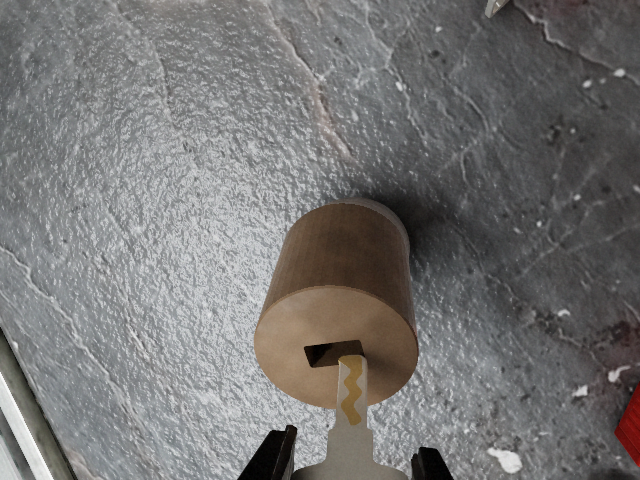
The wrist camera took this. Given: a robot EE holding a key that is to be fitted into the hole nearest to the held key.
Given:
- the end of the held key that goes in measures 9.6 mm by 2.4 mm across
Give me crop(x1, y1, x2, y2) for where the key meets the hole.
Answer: crop(250, 310, 420, 480)
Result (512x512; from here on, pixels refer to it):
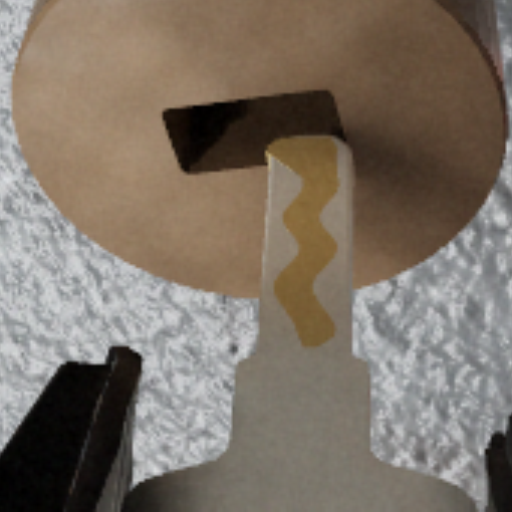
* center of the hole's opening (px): (254,132)
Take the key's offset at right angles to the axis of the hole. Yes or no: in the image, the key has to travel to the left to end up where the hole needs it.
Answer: Yes
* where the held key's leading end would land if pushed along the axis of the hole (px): (310,135)
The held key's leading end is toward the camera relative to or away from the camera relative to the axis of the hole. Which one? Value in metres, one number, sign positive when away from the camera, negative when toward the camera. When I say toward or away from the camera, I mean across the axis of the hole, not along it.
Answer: -0.0003
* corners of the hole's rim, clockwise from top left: (158,109), (331,87), (350,156), (182,175)
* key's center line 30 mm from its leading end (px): (296,459)
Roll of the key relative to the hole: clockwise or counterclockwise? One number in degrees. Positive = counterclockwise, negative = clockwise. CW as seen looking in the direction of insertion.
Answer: -8
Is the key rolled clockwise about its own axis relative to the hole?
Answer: yes
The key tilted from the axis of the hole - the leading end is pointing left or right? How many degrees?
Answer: 0 deg
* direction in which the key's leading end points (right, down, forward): [0.09, -0.50, 0.86]
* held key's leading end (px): (309,143)
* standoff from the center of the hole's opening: 0.0009 m
